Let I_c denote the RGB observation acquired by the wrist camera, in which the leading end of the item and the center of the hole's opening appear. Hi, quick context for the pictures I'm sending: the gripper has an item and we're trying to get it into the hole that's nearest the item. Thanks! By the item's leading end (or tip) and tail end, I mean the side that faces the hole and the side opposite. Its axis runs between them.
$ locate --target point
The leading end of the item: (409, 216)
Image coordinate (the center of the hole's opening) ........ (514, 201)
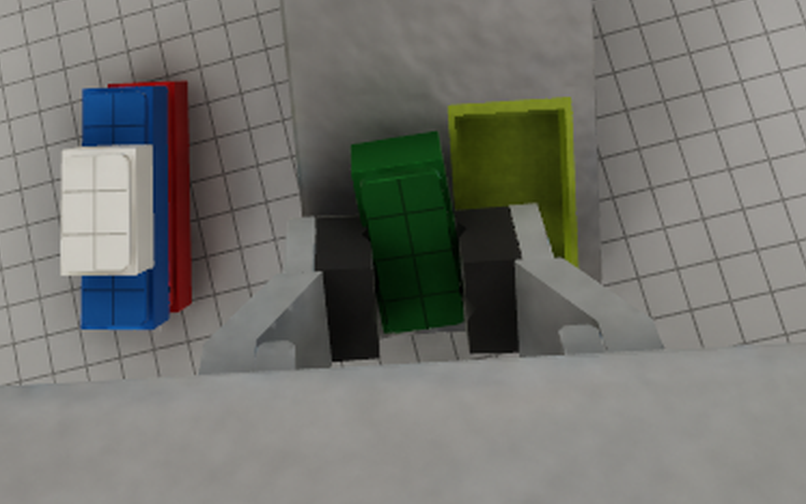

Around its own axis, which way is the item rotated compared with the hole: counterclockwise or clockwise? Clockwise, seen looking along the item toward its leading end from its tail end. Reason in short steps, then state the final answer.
Across its leading end, its midline runs from (366, 223) to (452, 210)
Matched to the hole, that would run from (365, 219) to (453, 213)
So it's rolled about 6° counterclockwise
So: Counterclockwise
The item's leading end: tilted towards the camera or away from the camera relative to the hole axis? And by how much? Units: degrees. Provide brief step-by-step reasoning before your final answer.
If it were straight, the item would be seen about 33° from end-on
It's seen about 32° from end-on
Its tail end leans 33 - 32 = 1° towards the camera, so its leading end points away from the camera
So: Away, 1 degree
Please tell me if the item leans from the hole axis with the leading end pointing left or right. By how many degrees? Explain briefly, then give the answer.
Leading end at (409, 216)
10 mm back along its center line: (412, 249)
If it were straight, that would be at (412, 250)
The difference has a component of 0.0 px left
At about 5.84 px/mm, that's 0.0 / 5.84 = 0.0 mm
Its tail end leans asin(0.0 / 10) = 0° that way
So: 0 degrees
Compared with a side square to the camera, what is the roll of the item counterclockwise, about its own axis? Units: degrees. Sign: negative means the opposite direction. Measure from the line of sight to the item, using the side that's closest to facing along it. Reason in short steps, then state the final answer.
Across its leading end, its midline runs from (366, 223) to (452, 210)
Square to the camera, that would run from (365, 220) to (453, 213)
So it's rolled about 4° counterclockwise
So: 4
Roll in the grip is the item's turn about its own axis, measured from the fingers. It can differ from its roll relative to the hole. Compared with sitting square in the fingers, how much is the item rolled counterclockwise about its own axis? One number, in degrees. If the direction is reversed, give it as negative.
6
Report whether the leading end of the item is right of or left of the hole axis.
Left
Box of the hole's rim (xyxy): [454, 108, 572, 290]
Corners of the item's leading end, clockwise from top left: (349, 144), (438, 130), (467, 286), (381, 299)
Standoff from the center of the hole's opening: 1.5 mm
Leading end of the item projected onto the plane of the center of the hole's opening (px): (408, 212)
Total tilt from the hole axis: 0 degrees
